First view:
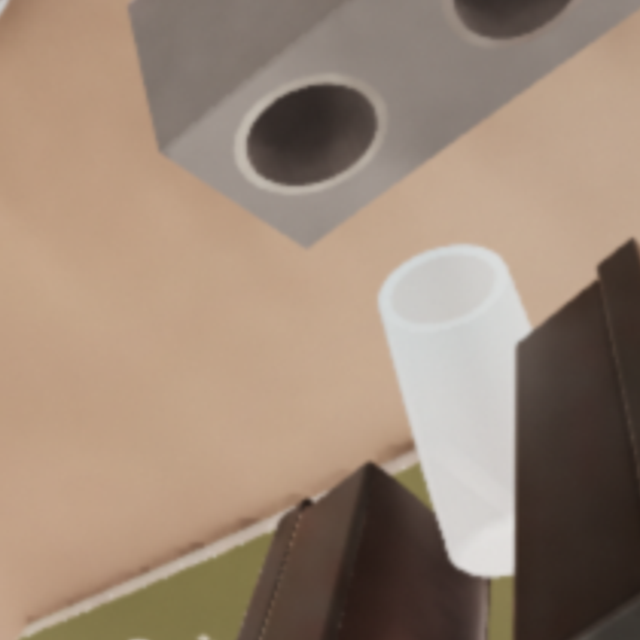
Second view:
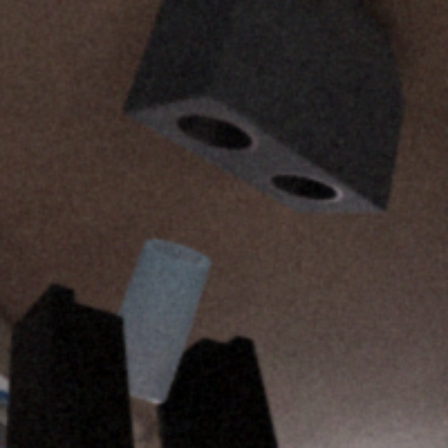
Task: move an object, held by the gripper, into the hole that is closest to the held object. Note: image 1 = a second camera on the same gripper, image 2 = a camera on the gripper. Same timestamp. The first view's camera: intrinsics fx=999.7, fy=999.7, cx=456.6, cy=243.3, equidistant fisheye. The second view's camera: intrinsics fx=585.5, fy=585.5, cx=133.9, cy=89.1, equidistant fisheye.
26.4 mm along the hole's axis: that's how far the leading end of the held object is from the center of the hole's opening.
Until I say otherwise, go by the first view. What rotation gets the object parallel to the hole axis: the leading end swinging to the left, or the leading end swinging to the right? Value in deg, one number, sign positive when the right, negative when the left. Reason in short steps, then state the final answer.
Leading end at [443, 290]
20 mm back along its center line: [492, 437]
If it were straight, that would be at [510, 435]
The difference has a component of 17.8 px to the left
At about 9.64 px/mm, that's 17.8 / 9.64 = 1.8 mm
Its tail end leans asin(1.8 / 20) = 5° that way, so its leading end points to the right
=> -5

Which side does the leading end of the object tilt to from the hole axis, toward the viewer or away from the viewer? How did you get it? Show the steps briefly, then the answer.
If it were straight, the object would be seen about 56° from end-on
It's seen about 53° from end-on
Its tail end leans 56 - 53 = 3° toward the viewer, so its leading end points away from the viewer
=> Away

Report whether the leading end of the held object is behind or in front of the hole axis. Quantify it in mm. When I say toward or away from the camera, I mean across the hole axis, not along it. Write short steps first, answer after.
The first view: leading end at [443, 290], hole at [312, 137]
The second view: leading end at [177, 253], hole at [214, 133]
Let g be the gap along the axis, d the offset away from the first view's camera, and s the offset to the right in the first view
s ≈ 7.2 mm
In the first view it looks 21.8 mm out along the axis: 0.71 g + 0.7 d - 0.03 s = 21.8
In the second view it looks 0.2 mm across the axis (right is positive): -0.84 d + 0.55 s = 0.2
Solving: g = 26.6 mm, d = 4.5 mm
=> 4.5 mm behind
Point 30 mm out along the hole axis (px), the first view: [386, 320]
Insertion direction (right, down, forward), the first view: [-0.36, -0.73, 0.58]
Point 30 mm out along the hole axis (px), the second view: [172, 264]
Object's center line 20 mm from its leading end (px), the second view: [147, 338]
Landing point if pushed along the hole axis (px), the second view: [211, 145]
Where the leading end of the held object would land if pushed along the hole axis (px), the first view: [373, 137]
